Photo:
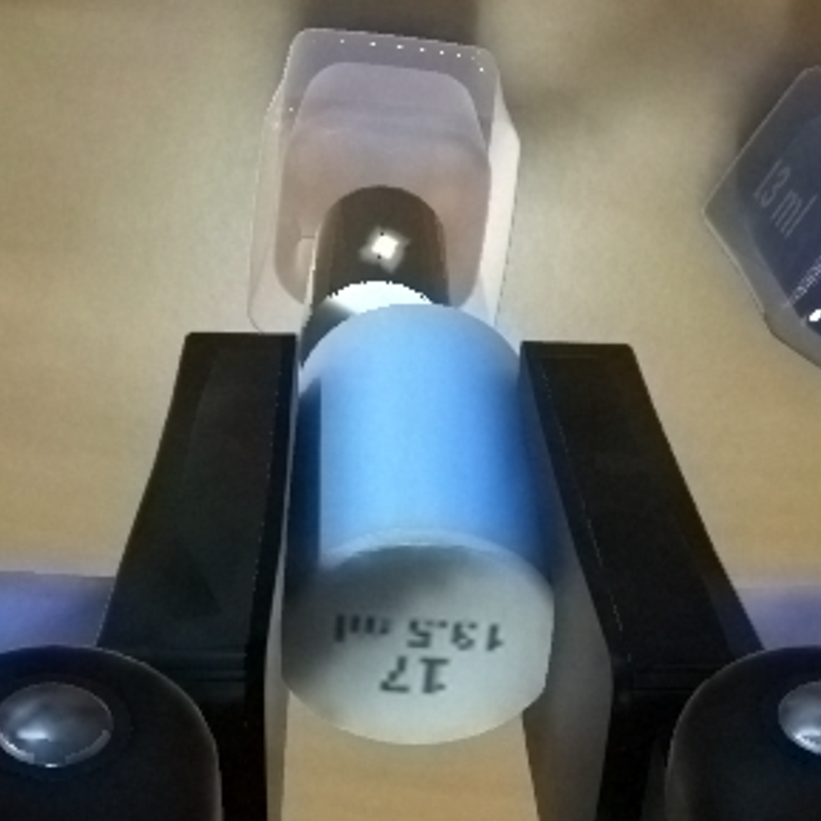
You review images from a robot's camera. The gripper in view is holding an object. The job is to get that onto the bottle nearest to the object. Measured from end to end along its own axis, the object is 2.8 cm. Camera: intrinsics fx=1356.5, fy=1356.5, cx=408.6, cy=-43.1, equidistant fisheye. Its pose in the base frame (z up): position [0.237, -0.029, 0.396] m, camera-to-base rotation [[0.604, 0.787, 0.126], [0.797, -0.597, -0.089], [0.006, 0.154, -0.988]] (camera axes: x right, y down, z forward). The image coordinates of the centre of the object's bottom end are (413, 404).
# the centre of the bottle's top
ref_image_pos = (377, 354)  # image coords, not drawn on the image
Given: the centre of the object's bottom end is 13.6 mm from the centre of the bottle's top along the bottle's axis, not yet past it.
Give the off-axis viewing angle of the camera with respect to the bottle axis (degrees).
26

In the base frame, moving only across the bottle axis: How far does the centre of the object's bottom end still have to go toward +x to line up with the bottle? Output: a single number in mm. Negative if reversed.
0.2

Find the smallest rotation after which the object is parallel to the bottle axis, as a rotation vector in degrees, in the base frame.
[-2, -2, 0]

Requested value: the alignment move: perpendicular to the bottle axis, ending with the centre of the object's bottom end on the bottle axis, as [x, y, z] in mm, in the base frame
[0.2, -3.8, 0.0]

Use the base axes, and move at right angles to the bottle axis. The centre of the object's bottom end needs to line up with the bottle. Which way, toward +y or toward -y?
-y

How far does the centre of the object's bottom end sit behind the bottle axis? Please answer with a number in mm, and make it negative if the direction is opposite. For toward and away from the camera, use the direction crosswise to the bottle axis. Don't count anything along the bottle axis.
-2.5

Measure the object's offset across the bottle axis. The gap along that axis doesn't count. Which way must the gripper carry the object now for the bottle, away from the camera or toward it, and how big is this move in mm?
Away from the camera, 2.5 mm.

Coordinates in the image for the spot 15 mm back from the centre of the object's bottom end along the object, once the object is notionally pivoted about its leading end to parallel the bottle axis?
(415, 512)

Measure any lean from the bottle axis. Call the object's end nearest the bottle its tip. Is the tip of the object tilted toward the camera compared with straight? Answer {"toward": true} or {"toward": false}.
{"toward": true}

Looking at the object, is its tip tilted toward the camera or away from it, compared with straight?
toward

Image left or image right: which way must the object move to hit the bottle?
Image left

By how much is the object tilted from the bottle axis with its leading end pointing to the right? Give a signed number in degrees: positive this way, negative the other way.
0

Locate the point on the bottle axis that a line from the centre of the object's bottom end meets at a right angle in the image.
(374, 433)
